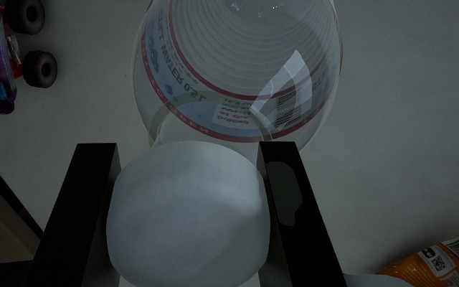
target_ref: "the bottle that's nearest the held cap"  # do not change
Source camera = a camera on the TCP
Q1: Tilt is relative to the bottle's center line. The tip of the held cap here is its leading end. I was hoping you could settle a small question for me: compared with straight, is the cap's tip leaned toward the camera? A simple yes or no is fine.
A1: No
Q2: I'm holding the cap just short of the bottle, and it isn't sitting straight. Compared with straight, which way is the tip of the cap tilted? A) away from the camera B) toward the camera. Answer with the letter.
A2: A
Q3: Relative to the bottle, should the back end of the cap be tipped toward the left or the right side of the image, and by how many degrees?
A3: Toward the left side, 12 degrees
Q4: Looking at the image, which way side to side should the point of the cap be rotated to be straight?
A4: Right
